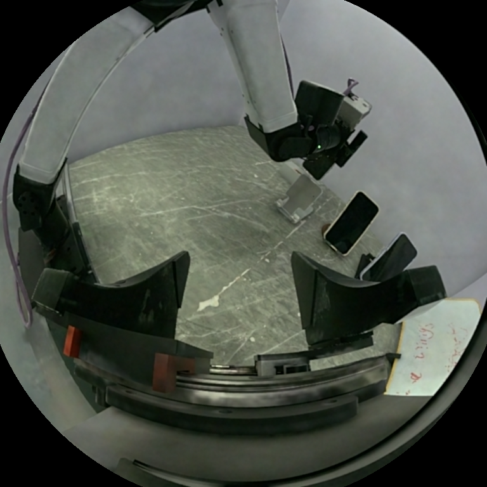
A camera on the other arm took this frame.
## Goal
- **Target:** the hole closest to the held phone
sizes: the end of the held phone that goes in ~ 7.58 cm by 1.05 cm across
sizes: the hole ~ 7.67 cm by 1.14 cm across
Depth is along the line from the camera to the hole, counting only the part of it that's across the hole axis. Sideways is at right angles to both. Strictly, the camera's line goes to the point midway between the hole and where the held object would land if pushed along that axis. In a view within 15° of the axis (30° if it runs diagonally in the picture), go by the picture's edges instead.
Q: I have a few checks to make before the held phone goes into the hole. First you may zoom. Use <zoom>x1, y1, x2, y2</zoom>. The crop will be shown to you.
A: <zoom>260, 120, 360, 220</zoom>
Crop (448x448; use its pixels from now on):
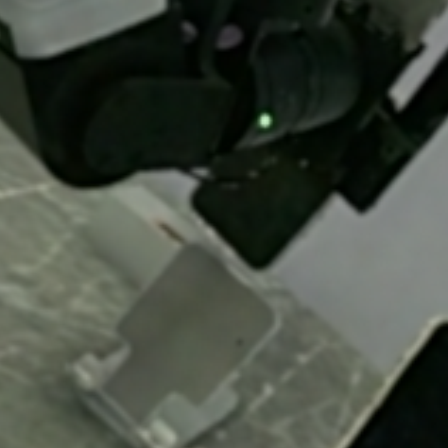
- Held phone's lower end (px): (220, 243)
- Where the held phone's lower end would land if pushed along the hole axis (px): (208, 261)
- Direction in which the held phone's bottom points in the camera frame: [-0.37, 0.48, 0.80]
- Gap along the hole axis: 15.9 mm
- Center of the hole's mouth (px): (203, 259)
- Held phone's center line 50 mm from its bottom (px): (265, 188)
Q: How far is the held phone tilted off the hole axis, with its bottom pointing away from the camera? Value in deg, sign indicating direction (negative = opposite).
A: 1
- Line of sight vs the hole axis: 67 degrees
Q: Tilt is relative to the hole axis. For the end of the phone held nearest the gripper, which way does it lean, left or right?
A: right
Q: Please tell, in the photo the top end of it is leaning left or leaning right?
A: right
